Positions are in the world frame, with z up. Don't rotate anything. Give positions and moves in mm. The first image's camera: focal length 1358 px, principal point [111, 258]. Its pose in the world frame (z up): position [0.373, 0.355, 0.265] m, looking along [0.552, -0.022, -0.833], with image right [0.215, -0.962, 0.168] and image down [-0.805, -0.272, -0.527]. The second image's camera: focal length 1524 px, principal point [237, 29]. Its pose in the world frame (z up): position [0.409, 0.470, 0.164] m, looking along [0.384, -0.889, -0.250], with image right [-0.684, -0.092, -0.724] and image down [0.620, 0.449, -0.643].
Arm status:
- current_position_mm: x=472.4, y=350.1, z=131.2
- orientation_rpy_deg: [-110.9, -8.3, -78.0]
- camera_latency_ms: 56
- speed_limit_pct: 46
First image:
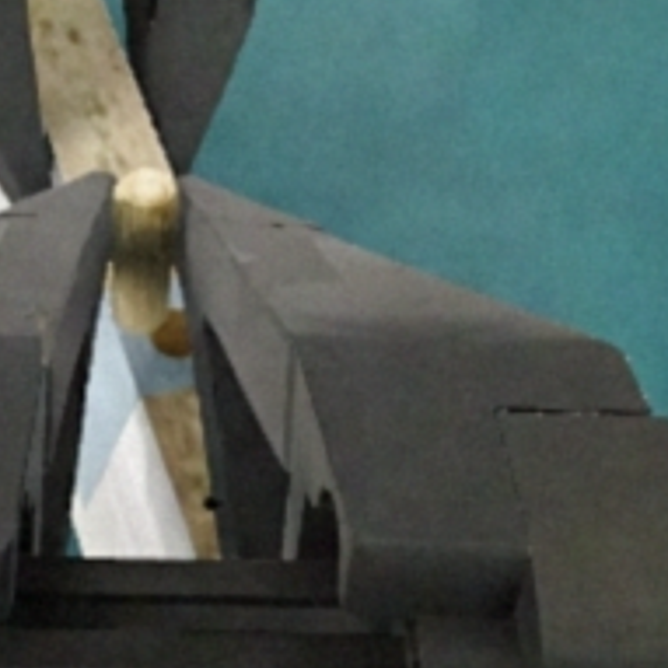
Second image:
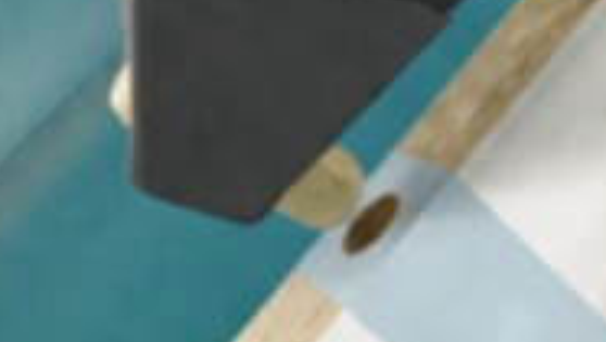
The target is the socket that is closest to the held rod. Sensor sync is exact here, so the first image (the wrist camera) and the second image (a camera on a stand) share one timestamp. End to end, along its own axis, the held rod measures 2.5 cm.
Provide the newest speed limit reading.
46%

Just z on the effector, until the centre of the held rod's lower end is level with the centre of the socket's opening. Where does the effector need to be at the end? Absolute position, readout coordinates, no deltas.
x=472.4, y=350.1, z=124.4

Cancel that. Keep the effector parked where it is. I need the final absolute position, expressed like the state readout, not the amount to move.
x=472.4, y=350.1, z=131.2
